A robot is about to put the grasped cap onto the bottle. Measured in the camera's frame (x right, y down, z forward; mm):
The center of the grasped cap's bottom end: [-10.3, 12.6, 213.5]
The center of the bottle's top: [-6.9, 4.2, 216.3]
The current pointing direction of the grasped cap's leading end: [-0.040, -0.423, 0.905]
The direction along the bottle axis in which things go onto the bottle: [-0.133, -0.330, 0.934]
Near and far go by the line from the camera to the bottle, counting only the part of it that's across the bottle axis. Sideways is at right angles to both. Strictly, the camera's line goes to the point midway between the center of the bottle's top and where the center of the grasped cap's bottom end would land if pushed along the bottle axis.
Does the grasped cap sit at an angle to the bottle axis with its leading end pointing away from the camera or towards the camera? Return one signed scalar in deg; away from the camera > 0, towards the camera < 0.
-4

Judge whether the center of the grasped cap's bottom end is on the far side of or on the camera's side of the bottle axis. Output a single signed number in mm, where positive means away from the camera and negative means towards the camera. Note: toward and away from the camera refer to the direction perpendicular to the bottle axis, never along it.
6

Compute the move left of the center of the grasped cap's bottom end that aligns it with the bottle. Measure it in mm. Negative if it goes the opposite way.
-6

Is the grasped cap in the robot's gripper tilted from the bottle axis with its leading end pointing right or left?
Right
